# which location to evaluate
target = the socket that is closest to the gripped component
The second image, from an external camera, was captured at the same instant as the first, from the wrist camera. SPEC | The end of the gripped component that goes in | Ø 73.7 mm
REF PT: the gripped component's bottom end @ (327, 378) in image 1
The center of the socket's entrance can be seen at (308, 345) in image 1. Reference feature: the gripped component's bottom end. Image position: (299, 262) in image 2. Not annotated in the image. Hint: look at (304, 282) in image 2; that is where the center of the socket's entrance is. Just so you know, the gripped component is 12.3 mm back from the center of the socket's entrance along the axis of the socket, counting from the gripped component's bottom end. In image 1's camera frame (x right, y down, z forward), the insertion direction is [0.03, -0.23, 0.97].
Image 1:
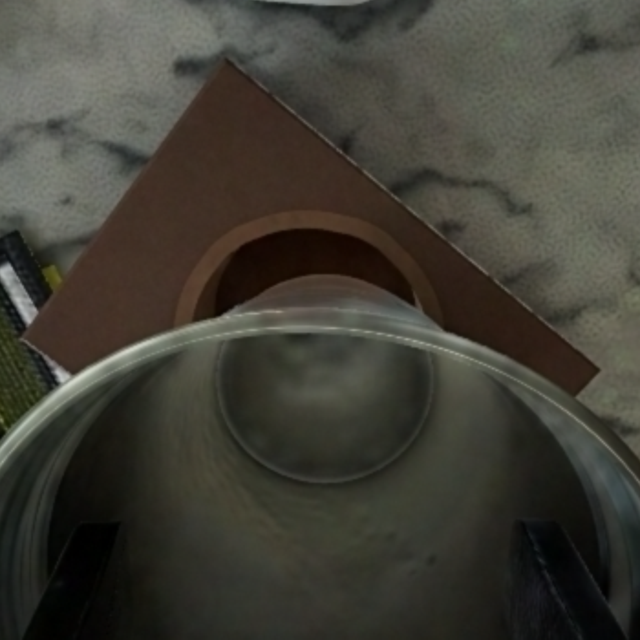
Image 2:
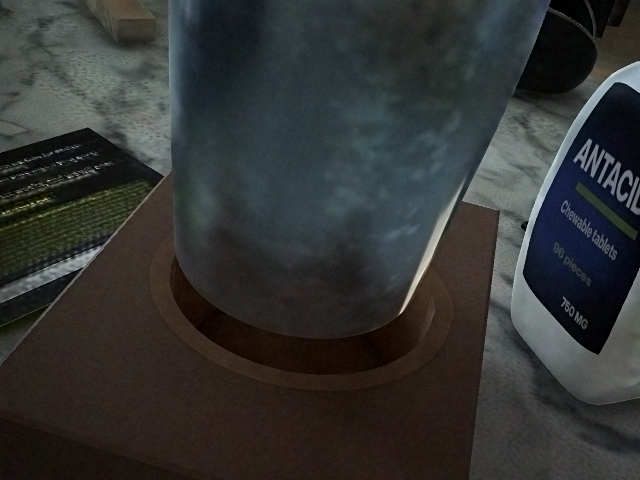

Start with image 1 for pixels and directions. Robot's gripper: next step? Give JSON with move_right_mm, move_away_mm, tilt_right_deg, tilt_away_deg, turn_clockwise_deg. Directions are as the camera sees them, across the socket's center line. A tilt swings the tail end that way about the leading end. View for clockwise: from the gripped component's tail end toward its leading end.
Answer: {"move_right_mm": -7.1, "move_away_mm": -5.5, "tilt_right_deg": -2, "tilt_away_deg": 0, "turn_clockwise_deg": 0}
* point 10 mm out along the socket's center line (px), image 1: (306, 355)
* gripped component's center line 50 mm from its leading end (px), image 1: (325, 448)
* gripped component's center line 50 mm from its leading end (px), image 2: (334, 89)
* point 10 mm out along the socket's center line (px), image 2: (310, 253)
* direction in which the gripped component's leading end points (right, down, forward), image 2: [-0.18, 0.81, 0.56]
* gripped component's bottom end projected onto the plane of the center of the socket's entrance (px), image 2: (292, 298)
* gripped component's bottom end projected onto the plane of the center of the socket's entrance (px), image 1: (328, 365)

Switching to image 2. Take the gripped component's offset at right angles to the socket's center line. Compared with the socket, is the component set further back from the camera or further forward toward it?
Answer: Further forward

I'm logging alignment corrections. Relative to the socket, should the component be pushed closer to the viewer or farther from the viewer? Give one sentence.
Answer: It should be pushed farther from the viewer.
